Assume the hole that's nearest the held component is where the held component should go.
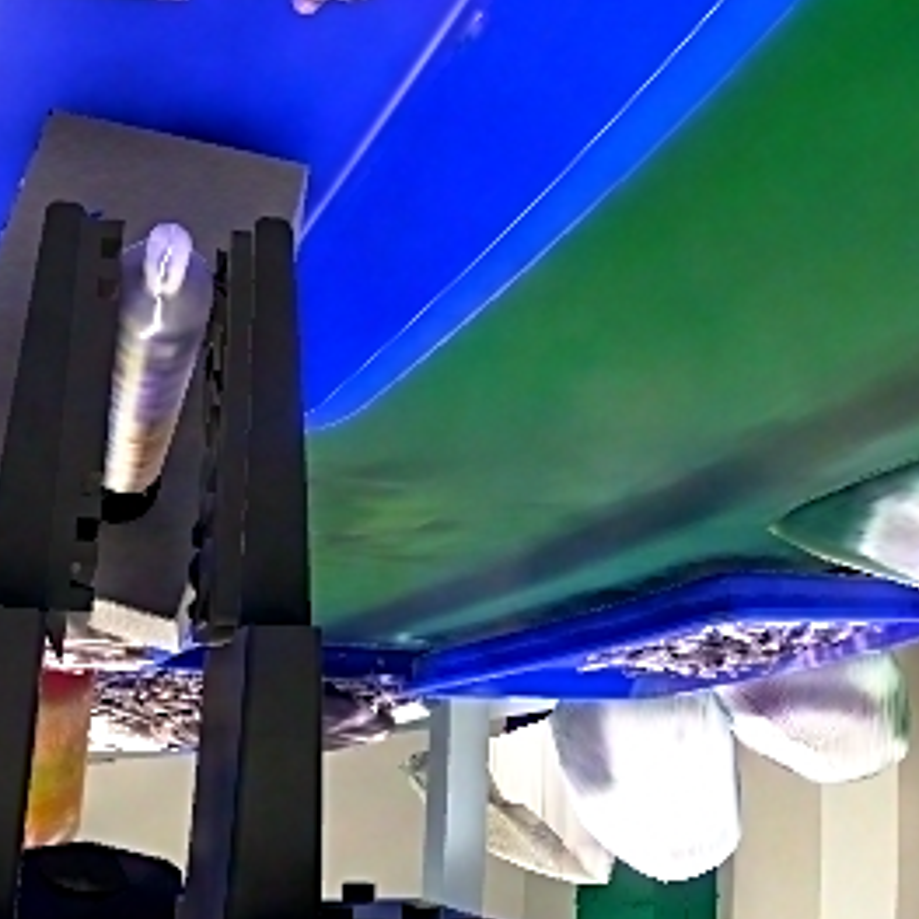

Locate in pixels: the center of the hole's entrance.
(117, 482)
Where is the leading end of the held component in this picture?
(125, 457)
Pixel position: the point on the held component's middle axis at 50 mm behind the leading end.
(156, 307)
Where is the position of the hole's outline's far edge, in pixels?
(108, 443)
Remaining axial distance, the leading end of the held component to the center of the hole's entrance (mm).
14 mm
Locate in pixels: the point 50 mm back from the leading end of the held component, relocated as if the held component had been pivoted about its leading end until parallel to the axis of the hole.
(93, 309)
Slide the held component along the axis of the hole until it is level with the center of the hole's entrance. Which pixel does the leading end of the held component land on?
(131, 484)
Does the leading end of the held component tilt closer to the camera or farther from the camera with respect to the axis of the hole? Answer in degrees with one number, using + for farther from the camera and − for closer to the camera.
1.4
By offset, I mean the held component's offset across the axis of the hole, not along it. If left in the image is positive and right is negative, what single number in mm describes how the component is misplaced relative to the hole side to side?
-2 mm
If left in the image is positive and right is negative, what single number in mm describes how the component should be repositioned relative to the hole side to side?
+2 mm
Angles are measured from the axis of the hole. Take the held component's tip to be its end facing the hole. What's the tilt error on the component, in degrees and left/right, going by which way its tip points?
7.0° left
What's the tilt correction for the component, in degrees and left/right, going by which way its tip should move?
7.0° right
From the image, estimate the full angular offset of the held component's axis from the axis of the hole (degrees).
7.2°
